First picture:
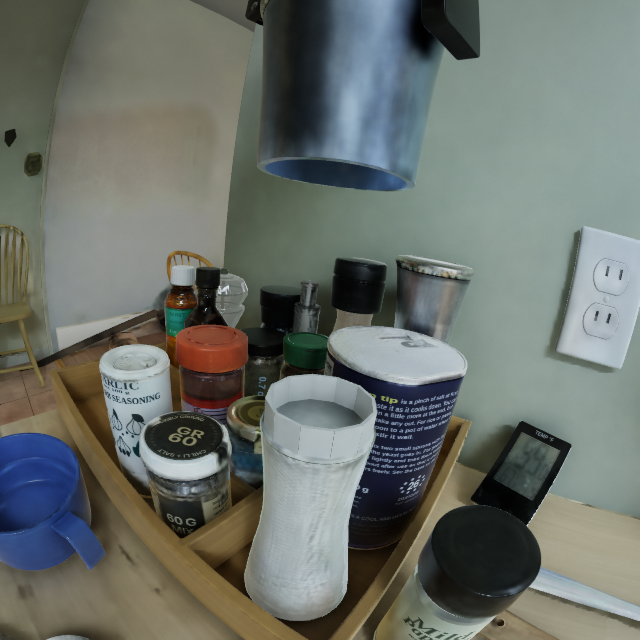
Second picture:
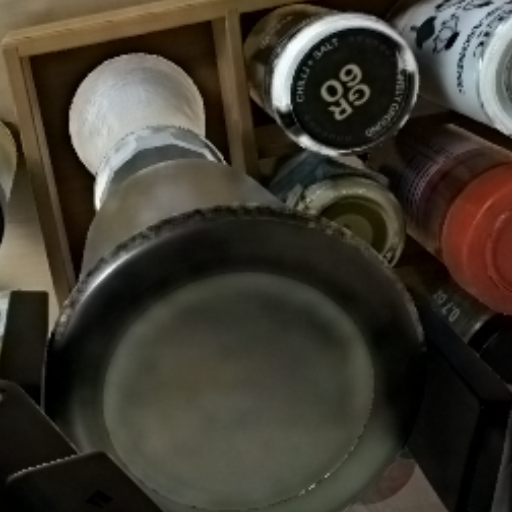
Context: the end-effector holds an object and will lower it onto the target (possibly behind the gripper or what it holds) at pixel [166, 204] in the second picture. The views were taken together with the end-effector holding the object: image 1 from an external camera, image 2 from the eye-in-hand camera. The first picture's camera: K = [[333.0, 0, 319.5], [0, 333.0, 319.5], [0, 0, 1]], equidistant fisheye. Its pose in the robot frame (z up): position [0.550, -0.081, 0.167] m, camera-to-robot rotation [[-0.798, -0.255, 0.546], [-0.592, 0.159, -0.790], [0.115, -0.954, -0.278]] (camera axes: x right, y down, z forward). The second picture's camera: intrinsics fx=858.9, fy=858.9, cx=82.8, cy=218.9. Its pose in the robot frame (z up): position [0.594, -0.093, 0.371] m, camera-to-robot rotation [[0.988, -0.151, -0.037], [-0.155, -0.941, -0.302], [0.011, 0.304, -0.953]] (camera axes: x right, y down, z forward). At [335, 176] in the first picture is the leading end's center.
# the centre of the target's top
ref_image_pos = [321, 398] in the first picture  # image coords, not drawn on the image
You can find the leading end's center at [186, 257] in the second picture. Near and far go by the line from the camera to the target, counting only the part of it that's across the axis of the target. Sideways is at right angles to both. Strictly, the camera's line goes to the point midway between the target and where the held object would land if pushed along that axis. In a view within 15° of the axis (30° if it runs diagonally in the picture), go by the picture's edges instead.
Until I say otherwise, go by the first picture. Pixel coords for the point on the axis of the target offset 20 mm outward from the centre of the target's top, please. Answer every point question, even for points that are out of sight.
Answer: [328, 351]
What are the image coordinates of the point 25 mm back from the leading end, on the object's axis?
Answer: [345, 102]
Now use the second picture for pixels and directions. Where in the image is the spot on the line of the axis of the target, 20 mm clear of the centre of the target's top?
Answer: [173, 223]
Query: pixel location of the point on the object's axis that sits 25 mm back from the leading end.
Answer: [202, 301]
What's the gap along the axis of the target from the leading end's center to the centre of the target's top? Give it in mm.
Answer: 80 mm
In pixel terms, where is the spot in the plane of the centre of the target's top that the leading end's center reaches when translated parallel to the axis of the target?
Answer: [155, 171]
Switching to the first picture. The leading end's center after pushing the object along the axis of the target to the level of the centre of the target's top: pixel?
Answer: [307, 411]
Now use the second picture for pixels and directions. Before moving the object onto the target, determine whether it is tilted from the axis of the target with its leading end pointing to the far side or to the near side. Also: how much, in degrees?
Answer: 1° to the near side
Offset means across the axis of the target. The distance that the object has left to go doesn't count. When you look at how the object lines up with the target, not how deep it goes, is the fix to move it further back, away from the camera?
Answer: Yes
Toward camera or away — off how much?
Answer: 12 mm toward the camera.
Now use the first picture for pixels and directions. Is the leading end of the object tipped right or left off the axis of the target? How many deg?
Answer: 0°
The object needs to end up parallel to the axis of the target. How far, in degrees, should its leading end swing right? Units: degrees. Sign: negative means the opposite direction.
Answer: 0
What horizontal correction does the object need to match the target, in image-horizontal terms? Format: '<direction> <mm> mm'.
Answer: right 5 mm
